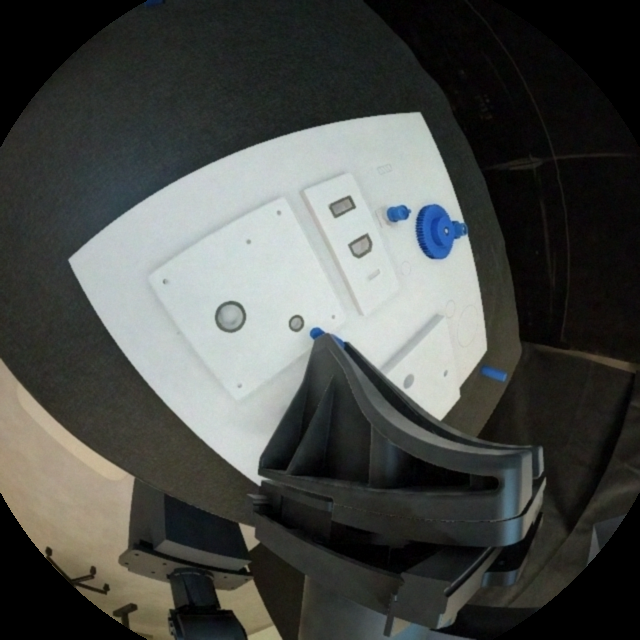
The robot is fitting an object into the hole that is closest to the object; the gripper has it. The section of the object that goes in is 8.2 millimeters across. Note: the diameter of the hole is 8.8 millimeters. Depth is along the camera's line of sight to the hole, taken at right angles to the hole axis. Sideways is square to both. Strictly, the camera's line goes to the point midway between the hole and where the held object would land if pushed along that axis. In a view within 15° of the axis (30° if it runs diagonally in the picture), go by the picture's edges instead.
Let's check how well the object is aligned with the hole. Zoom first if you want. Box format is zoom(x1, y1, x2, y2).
zoom(250, 270, 350, 370)
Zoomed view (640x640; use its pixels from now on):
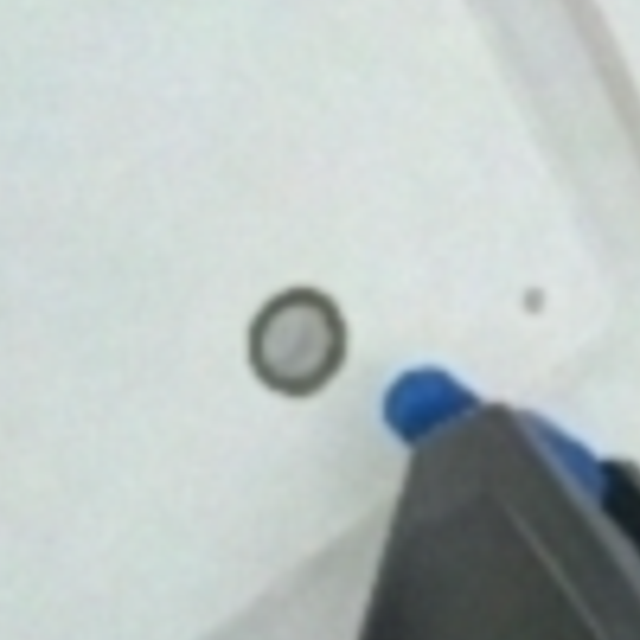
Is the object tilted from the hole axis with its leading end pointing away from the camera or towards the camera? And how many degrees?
Unclear from this view: somewhere between 19 deg towards and 14 deg away. A closer look or another angle would help.
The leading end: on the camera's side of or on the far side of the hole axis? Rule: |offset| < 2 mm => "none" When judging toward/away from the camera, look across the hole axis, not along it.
Far side
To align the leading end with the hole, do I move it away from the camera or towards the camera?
Towards
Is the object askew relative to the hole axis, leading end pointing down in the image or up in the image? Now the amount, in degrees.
Unclear from this view: somewhere between 21 deg up and 9 deg down. I'd look again from closer, or from another side.
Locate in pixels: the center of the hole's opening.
(298, 342)
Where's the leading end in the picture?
(419, 402)
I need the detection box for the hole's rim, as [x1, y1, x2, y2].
[262, 305, 333, 379]
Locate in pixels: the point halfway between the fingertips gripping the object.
(523, 446)
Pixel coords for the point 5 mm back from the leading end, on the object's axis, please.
(438, 418)
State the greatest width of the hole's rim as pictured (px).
76
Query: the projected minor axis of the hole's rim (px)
69
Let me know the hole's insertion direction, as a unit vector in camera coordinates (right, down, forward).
[-0.46, -0.18, 0.87]
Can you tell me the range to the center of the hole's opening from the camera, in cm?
18.6 cm
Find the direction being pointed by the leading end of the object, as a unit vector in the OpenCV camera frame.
[-0.40, -0.28, 0.88]
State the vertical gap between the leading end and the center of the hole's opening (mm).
26.5
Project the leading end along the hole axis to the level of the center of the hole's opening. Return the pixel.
(319, 351)
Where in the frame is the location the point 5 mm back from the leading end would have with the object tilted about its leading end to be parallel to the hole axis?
(441, 413)
